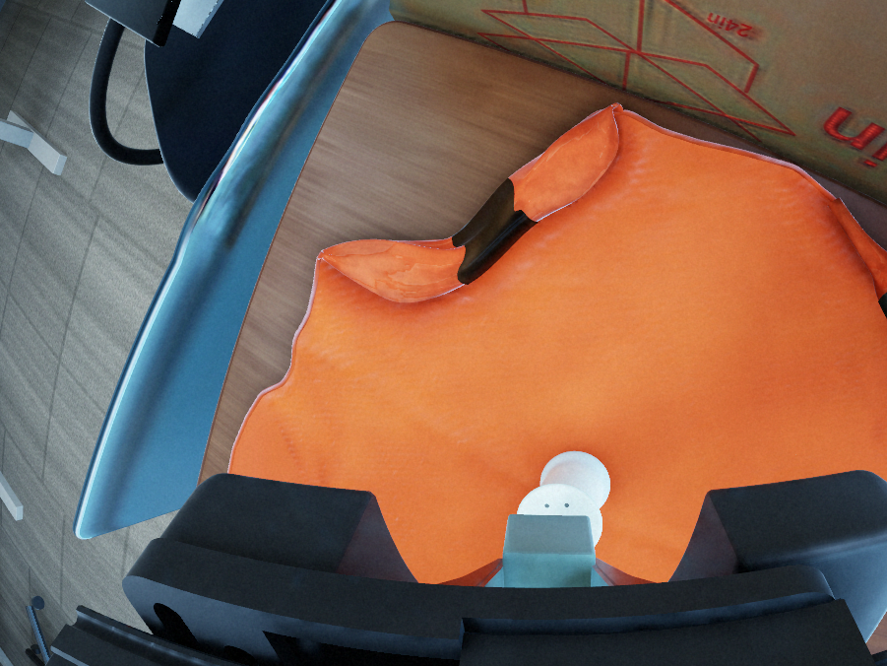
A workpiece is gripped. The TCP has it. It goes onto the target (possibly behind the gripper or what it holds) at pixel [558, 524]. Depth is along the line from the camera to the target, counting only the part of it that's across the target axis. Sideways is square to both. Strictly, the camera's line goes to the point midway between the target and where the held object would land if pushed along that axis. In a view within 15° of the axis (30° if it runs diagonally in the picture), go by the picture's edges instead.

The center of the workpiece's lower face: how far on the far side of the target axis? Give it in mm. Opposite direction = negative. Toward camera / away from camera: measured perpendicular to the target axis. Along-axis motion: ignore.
-0.3
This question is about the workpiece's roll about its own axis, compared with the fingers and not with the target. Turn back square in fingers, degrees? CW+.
-2.1°
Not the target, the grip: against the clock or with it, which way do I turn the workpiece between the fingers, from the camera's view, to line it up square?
against
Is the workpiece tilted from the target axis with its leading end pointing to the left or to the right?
left
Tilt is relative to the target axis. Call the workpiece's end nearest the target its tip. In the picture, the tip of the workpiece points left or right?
left
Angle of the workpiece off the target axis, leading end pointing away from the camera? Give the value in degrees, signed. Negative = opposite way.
-4.9
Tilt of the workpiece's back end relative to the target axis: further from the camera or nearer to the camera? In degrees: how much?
4.9° further
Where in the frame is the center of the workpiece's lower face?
[548, 546]
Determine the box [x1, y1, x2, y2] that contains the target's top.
[515, 484, 601, 562]
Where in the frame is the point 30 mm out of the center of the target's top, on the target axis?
[543, 560]
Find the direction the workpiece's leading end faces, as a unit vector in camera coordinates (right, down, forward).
[0.00, -0.02, 1.00]
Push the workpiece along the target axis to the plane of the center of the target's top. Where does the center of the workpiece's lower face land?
[557, 523]
